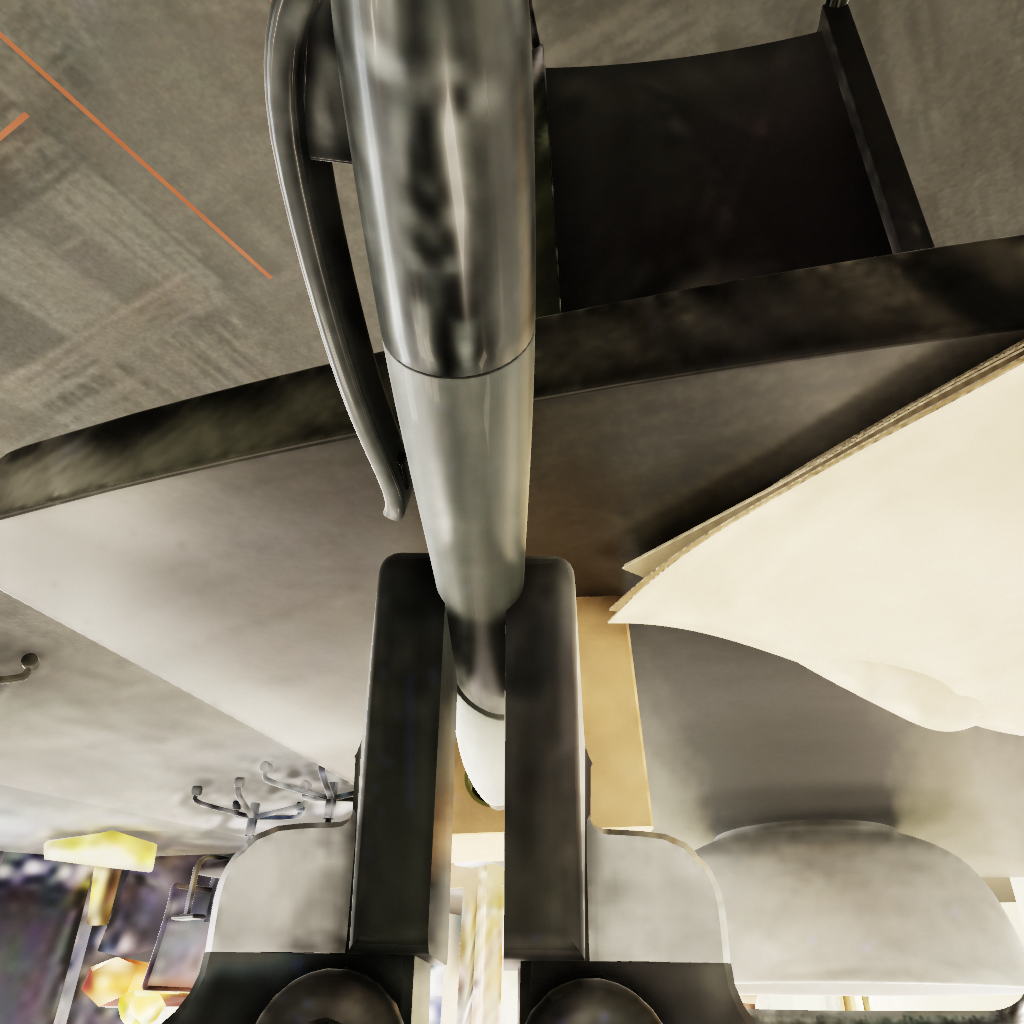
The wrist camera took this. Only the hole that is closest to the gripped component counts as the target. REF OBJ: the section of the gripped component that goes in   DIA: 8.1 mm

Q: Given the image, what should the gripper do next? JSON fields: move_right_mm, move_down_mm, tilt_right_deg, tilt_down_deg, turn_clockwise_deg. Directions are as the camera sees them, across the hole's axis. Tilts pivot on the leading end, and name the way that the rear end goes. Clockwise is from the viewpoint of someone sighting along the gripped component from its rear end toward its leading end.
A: {"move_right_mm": -1.1, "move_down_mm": -5.6, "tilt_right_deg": 0, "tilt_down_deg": 3, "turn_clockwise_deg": 0}

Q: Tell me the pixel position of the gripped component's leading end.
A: (499, 799)

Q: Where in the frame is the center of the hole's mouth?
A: (494, 776)

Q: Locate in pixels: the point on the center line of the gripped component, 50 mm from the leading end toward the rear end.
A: (489, 691)

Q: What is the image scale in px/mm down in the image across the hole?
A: 5.3

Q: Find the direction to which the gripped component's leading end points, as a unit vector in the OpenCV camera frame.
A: [0.01, 0.58, 0.82]

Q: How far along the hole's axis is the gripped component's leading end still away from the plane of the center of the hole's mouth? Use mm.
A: Unclear from nearly end-on: roughly 0 to 17 mm. A side view would help.

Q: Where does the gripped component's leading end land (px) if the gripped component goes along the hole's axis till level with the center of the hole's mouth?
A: (499, 806)
